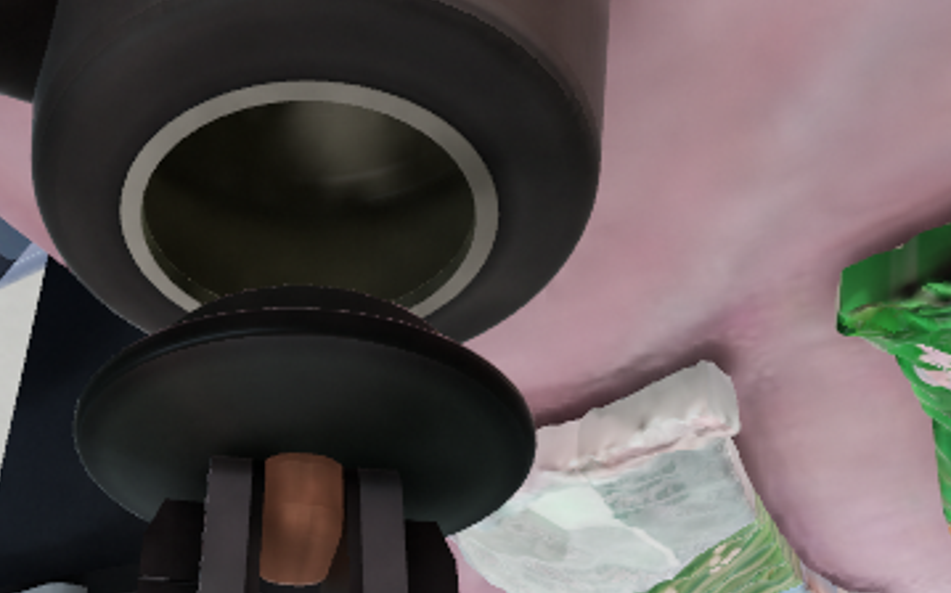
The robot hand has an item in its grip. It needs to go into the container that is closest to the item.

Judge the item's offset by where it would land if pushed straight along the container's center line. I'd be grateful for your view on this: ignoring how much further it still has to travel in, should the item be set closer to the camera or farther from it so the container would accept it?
farther
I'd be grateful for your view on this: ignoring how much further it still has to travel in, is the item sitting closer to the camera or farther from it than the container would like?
closer
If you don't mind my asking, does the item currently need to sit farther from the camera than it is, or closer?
farther
